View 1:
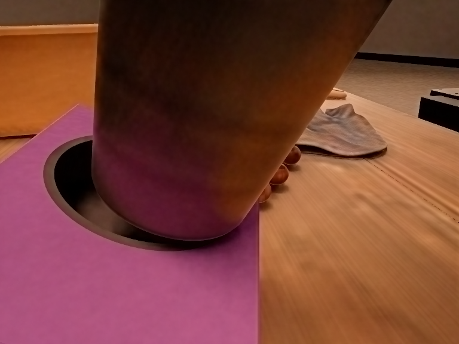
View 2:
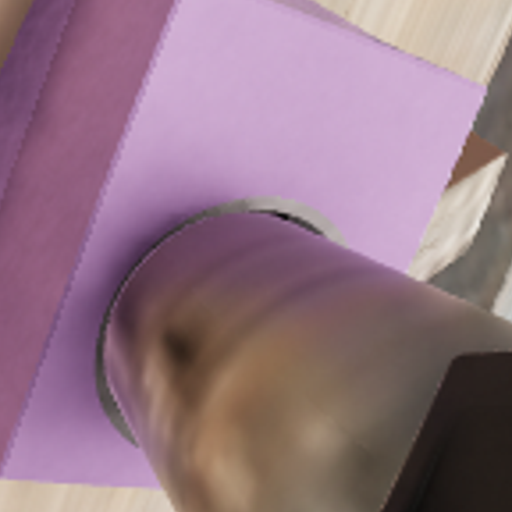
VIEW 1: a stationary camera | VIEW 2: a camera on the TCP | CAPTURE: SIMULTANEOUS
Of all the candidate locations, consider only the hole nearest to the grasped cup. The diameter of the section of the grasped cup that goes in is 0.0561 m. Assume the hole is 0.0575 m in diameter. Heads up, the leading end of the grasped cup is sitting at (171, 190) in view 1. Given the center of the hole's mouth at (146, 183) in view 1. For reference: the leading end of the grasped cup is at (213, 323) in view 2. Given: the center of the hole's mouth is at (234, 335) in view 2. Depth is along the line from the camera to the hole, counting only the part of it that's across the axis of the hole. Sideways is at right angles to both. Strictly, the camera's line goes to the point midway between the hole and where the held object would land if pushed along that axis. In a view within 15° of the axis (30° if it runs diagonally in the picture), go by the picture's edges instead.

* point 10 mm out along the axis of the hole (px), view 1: (154, 159)
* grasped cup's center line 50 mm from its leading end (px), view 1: (221, 43)
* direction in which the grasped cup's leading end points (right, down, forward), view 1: [-0.34, 0.81, 0.47]
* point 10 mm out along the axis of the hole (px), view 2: (257, 358)
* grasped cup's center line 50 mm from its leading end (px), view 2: (358, 456)
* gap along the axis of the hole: 3.1 mm
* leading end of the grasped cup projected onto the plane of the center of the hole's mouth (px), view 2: (206, 316)
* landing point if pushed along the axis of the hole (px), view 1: (168, 197)
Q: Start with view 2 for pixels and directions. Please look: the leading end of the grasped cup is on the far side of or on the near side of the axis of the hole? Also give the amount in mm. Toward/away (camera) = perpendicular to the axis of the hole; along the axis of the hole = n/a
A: near side, 9.2 mm
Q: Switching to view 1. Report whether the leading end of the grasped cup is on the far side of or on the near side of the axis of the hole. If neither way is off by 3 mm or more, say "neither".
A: near side
